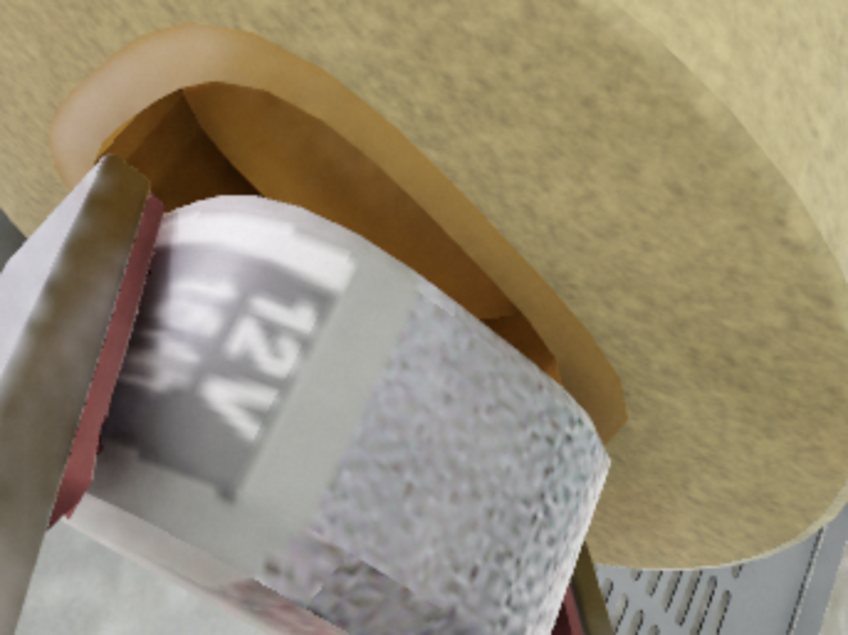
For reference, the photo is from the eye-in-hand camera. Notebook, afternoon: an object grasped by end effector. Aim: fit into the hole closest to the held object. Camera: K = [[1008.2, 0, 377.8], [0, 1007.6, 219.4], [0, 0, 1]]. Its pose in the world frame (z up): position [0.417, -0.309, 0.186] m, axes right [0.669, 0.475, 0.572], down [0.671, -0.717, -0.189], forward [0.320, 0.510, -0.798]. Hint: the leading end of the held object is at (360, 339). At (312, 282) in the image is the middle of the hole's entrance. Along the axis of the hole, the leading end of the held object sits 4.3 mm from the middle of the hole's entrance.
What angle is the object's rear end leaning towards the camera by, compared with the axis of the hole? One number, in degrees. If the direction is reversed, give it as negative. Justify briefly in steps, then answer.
If it were straight, the object would be seen about 66° from end-on
It's seen about 72° from end-on
Its rear end leans 72 - 66 = 6° away from the camera, so its leading end points towards the camera
Answer: -6

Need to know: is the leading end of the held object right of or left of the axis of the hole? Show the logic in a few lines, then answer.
Leading end at (360, 339), hole at (312, 282)
Gap along the axis ≈ 4.3 mm
Pushed straight in, it lands at (378, 310)
Its miss has a component of 70.9 px right
Scale that way ≈ 8.64 px/mm
Offset = 70.9 / 8.64 = 8.2 mm
Answer: right

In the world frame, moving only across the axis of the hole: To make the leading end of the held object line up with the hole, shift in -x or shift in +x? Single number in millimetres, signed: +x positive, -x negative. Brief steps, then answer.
Move right ≈ -8.2 mm, along [0.92, 0.00, 0.39]
Move away from the camera ≈ 3.5 mm, along [0.39, 0.00, -0.92]
x: -8.2 × 0.92 + 3.5 × 0.39 = -6.2 mm
Answer: -6.2

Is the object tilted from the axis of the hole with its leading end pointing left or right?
left

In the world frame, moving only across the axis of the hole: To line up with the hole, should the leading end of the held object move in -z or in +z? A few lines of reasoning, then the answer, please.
Move right ≈ -8.2 mm, along [0.92, 0.00, 0.39]
Move away from the camera ≈ 3.5 mm, along [0.39, 0.00, -0.92]
z: -8.2 × 0.39 + 3.5 × -0.92 = -6.4 mm
Answer: -z

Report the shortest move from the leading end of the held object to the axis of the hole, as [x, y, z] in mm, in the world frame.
[-6.2, 0.0, -6.4]

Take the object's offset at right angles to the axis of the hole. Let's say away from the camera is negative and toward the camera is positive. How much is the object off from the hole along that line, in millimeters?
+3.5 mm

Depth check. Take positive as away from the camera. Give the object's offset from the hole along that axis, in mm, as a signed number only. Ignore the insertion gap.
-3.5

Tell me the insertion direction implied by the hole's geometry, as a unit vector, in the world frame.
[0.00, 1.00, 0.00]
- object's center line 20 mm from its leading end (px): (276, 504)
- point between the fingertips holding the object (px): (314, 391)
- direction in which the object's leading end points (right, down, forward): [0.43, -0.81, 0.41]
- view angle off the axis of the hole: 64 deg
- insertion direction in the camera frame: [0.48, -0.72, 0.51]
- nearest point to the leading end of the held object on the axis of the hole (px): (293, 310)
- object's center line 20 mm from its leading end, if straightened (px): (265, 492)
